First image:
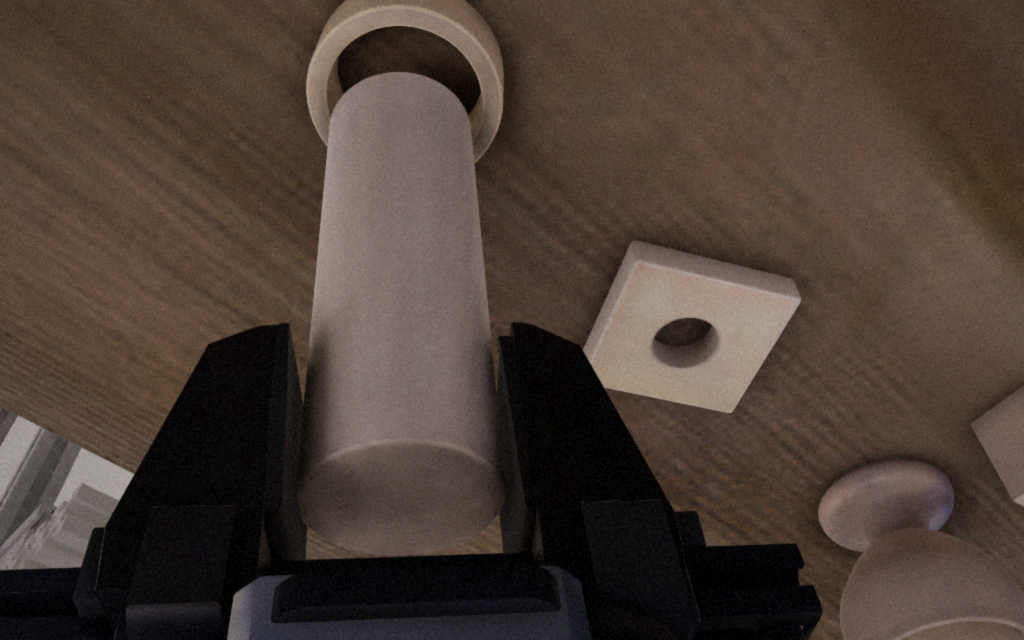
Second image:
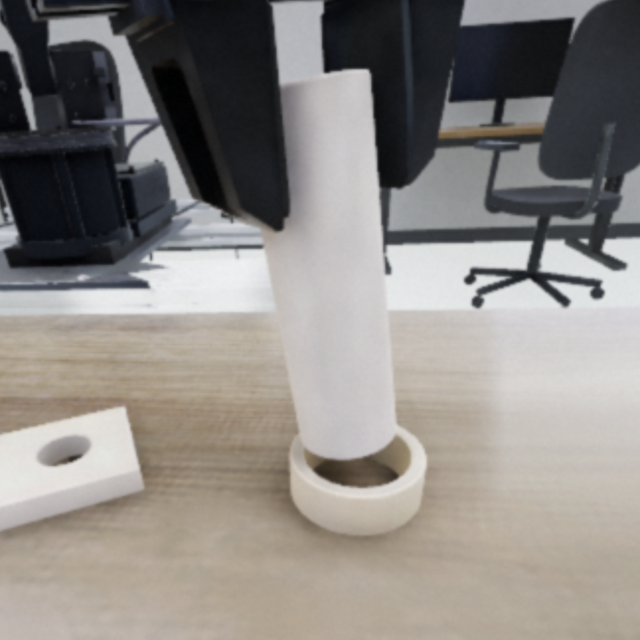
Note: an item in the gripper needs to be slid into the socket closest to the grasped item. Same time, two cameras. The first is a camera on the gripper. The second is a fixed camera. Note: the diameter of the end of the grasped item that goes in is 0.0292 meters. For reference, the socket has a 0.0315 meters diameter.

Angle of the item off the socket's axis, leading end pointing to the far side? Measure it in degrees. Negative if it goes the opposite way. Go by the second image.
-1

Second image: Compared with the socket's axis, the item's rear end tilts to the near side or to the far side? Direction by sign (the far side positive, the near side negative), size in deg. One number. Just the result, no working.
1

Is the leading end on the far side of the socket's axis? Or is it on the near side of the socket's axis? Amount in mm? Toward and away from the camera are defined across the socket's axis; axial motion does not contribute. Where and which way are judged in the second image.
far side, 3.8 mm

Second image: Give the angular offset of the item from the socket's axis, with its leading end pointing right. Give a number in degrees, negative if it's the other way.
8

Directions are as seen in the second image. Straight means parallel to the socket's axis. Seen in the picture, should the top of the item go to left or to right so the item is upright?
right

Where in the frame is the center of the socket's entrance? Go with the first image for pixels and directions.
[404, 103]

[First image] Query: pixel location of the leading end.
[400, 133]

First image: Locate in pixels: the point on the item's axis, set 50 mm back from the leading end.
[402, 302]

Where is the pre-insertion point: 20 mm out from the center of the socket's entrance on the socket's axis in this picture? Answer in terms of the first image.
[395, 150]

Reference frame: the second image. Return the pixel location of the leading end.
[347, 431]

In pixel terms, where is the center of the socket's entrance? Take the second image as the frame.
[356, 450]

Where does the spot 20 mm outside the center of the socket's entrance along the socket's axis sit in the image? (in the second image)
[359, 393]

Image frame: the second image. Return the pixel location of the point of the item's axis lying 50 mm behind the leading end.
[325, 269]

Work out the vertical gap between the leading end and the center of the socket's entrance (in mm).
4.3 mm

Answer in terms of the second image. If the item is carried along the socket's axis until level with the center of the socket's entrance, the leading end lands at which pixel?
[347, 442]

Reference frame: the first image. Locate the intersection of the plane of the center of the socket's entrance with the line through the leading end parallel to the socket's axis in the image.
[402, 124]
